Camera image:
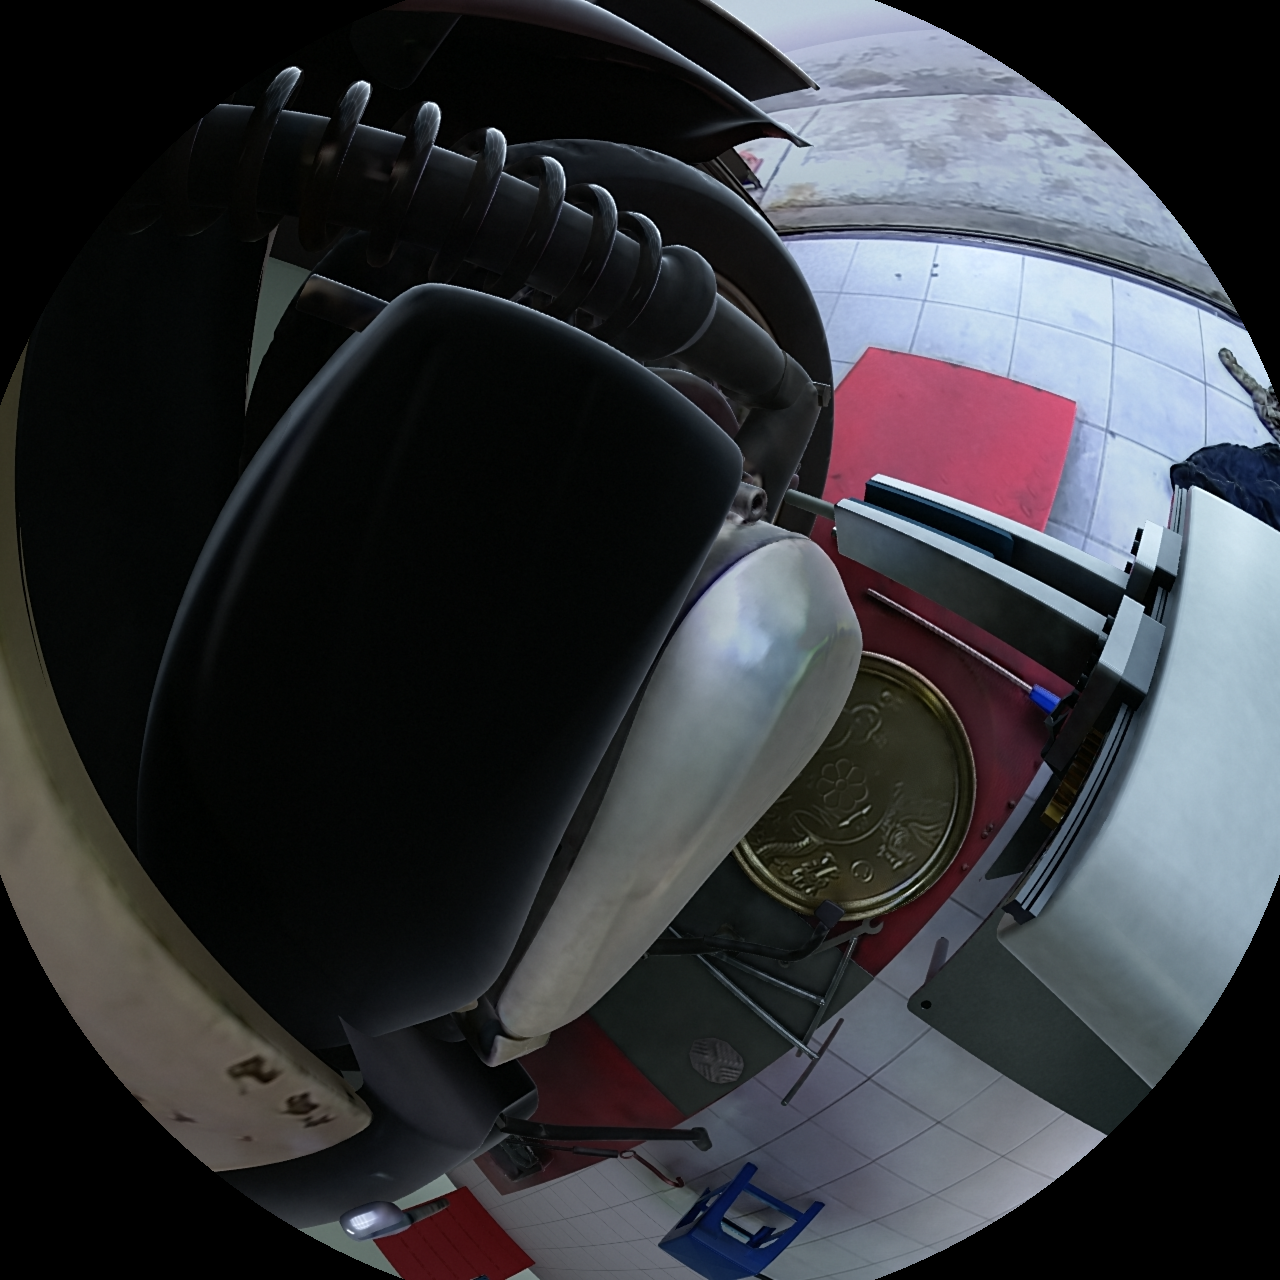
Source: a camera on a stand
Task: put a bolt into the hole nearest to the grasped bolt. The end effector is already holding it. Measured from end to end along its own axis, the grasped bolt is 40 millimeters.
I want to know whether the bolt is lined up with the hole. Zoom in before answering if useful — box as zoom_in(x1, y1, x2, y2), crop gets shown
zoom_in(710, 400, 870, 560)
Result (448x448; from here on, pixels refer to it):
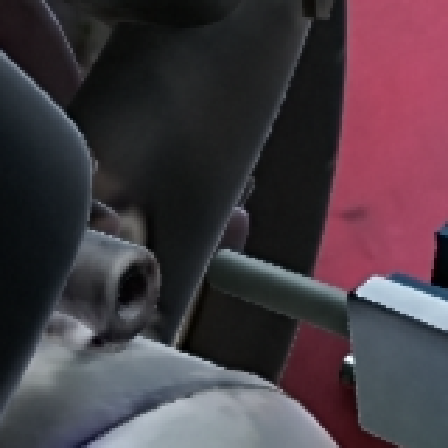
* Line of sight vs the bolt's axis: 49 degrees
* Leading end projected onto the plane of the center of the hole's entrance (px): (158, 247)
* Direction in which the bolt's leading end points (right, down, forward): [-0.49, -0.46, 0.74]
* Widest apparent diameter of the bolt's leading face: 41 px
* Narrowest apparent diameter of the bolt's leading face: 27 px
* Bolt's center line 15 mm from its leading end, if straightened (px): (308, 301)
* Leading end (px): (219, 268)
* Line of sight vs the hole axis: 57 degrees
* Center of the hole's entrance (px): (132, 297)
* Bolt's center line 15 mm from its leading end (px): (297, 296)
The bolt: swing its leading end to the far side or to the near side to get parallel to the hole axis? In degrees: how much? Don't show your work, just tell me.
11 degrees to the near side
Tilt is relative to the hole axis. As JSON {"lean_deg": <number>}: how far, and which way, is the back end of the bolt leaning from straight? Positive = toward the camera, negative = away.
{"lean_deg": 11}
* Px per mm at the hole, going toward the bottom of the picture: 6.7
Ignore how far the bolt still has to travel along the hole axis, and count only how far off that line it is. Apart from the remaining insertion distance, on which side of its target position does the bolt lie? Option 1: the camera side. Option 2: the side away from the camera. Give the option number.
2
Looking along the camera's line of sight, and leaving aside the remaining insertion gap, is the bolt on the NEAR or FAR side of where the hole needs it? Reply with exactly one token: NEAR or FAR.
FAR
